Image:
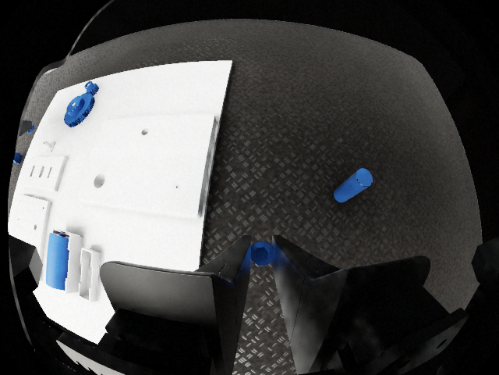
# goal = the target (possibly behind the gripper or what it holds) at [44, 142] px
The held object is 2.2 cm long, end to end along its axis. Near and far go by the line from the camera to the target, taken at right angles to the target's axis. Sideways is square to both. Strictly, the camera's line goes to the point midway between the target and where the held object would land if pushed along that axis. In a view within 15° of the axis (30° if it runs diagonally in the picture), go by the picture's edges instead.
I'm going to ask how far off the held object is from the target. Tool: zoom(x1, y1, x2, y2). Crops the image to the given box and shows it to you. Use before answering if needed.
zoom(0, 90, 100, 190)
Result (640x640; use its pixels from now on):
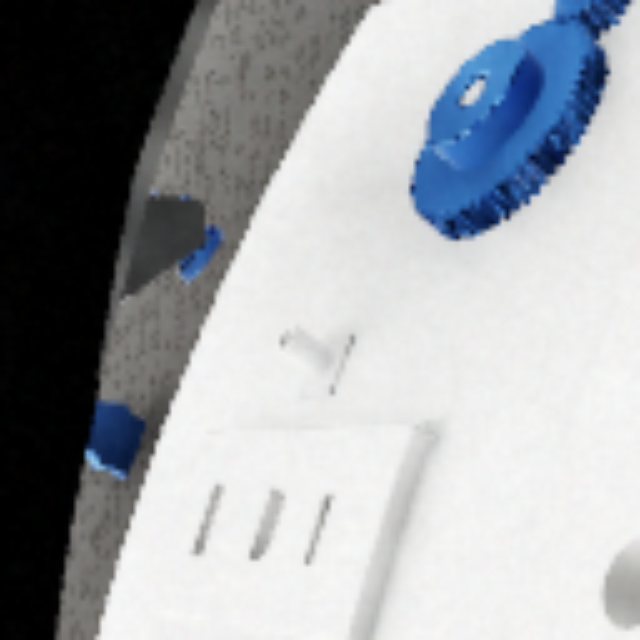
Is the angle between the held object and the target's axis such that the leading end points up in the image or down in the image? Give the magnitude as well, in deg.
8.1° down
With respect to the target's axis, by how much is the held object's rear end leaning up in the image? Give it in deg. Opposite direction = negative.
8.1
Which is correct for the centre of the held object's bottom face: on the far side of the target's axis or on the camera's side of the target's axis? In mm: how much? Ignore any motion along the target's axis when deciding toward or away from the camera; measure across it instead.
Unclear from this view: somewhere between 3.0 mm to the far side and 18.0 mm to the far side. A closer look or another angle would help.
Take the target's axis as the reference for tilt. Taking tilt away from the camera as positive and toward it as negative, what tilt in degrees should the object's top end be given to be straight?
-9.4°
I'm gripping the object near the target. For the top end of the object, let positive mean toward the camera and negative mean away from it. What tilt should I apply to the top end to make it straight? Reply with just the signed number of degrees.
9.4
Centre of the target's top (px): (286, 337)
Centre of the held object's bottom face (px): (205, 257)
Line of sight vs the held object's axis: 79.4°
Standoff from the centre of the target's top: 31.4 mm
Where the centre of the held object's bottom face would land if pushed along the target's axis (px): (287, 319)
